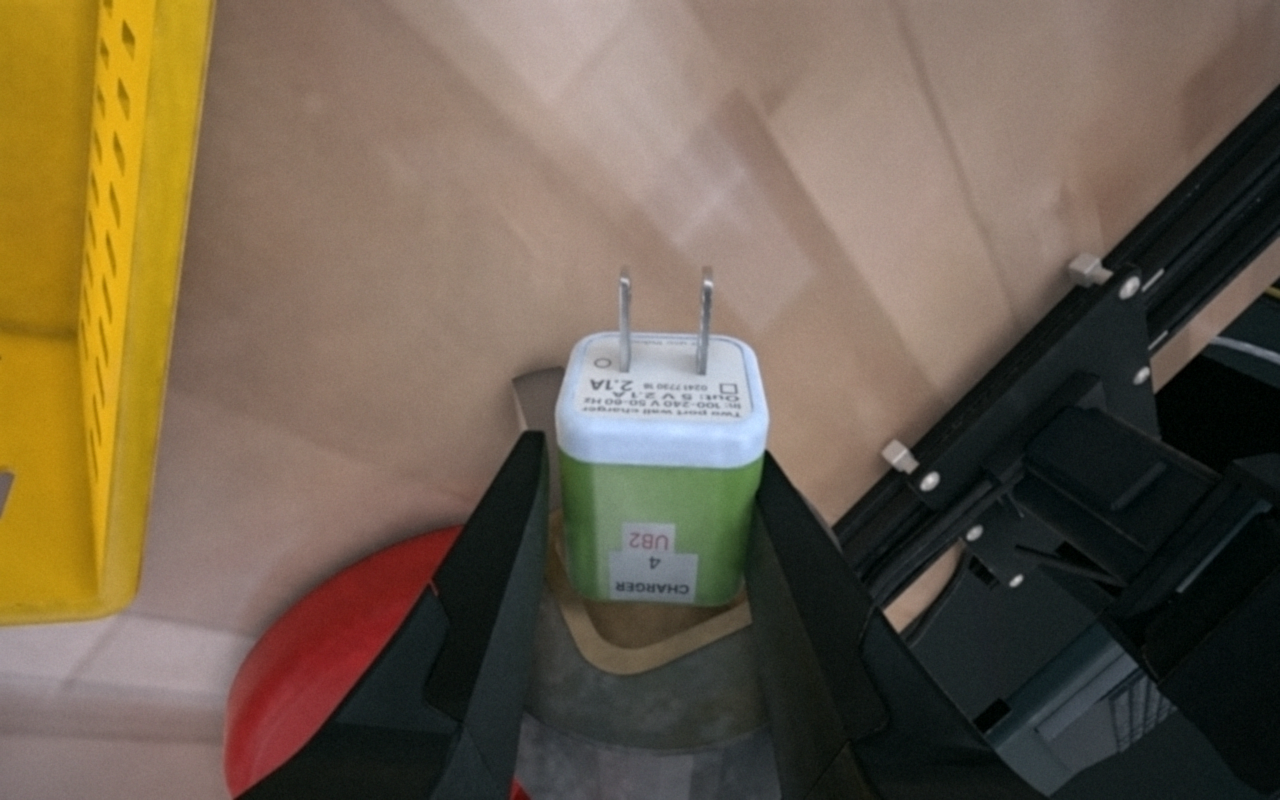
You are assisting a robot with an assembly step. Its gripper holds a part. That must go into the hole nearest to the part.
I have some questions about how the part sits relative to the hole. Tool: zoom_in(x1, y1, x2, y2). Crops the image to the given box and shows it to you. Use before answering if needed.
zoom_in(310, 140, 970, 800)
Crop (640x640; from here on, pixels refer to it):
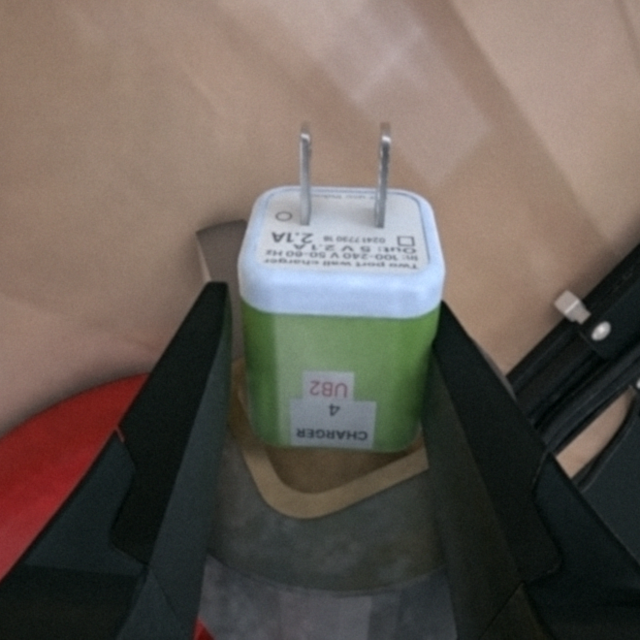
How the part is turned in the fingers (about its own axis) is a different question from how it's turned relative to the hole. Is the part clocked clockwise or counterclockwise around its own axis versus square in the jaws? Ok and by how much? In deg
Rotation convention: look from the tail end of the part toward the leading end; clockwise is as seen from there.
clockwise, 1.1°
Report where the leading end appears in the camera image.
[336, 392]
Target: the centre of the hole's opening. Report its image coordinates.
[335, 403]
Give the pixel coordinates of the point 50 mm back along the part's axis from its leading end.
[344, 168]
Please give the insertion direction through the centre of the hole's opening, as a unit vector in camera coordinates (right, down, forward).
[0.00, 0.80, 0.60]
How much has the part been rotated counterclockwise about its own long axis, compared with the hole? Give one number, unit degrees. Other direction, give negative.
-29.0
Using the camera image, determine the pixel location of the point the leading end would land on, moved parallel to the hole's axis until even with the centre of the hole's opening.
[336, 403]
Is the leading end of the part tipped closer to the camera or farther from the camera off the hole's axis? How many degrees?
closer, 3.8°
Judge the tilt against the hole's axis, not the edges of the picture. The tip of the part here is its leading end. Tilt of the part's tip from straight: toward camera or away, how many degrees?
Toward, 3.8°
